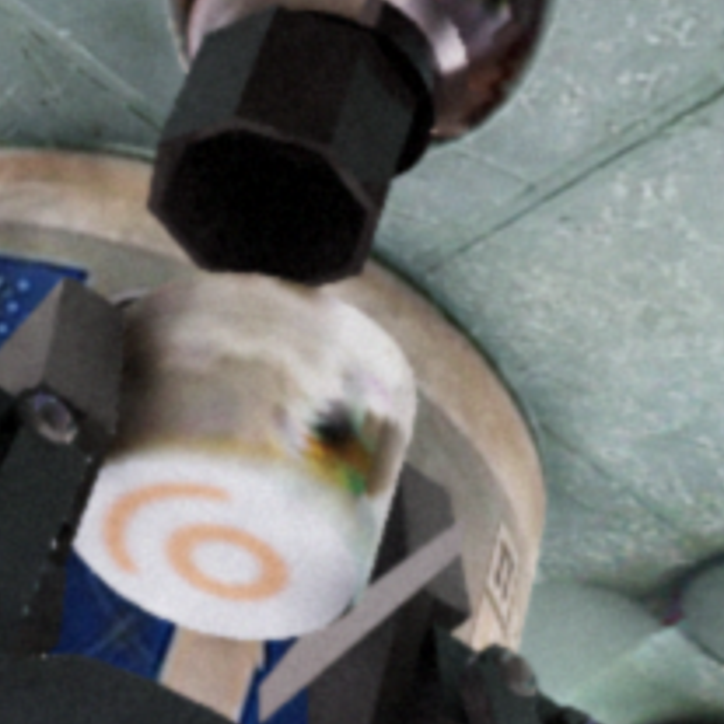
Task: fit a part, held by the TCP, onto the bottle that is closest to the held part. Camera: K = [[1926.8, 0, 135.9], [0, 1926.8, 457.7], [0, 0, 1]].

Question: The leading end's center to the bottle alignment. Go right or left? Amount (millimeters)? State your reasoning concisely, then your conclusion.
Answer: Leading end at (260, 381), bottle at (261, 210)
Gap along the axis ≈ 23.1 mm
Pushed straight on, it lands at (317, 218)
Its miss has a component of 55.4 px right
Scale that way ≈ 9.4 px/mm
Offset = 55.4 / 9.4 = 5.9 mm
=> left, 5.9 mm

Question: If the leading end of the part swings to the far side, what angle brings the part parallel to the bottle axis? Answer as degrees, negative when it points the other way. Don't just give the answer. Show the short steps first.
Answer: Leading end at (260, 381)
20 mm back along its center line: (212, 544)
If it were straight, that would be at (205, 542)
The difference has a component of 0.9 px to the near side
At about 5.77 px/mm, that's 0.9 / 5.77 = 0.2 mm
Its back end leans asin(0.2 / 20) = 1° that way, so its leading end points to the far side
=> -1

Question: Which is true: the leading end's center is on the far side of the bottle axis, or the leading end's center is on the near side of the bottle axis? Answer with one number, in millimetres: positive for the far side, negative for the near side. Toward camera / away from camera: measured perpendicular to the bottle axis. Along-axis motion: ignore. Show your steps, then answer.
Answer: Leading end at (260, 381), bottle at (261, 210)
Gap along the axis ≈ 23.1 mm
Pushed straight on, it lands at (317, 218)
Its miss has a component of 11.3 px to the near side
Scale that way ≈ 6.42 px/mm
Offset = 11.3 / 6.42 = 1.8 mm
=> -1.8

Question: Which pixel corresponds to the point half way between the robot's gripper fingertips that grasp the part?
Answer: (214, 444)

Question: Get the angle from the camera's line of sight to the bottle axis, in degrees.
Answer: 48 degrees

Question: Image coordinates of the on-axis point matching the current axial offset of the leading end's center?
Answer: (201, 372)
